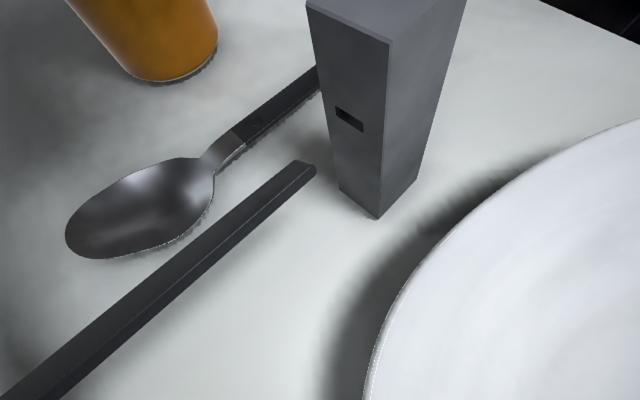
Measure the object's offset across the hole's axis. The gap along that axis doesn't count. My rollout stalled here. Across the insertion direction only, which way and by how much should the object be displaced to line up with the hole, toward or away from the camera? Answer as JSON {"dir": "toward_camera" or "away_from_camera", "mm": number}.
{"dir": "away_from_camera", "mm": 5.1}
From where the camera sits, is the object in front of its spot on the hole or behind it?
in front
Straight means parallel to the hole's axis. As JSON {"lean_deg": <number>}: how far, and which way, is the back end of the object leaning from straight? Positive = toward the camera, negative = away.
{"lean_deg": 2}
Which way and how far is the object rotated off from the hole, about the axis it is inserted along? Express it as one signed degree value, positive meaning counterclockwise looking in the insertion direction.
+30°
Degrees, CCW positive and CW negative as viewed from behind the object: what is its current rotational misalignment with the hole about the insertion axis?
30°
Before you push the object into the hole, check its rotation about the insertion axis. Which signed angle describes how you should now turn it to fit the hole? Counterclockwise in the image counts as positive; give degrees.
-30°
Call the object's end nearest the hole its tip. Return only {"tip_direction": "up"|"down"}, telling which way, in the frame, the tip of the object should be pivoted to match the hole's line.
{"tip_direction": "up"}
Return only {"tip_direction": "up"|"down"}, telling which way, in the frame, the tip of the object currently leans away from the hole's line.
{"tip_direction": "down"}
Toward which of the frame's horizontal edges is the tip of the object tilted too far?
Toward the bottom edge
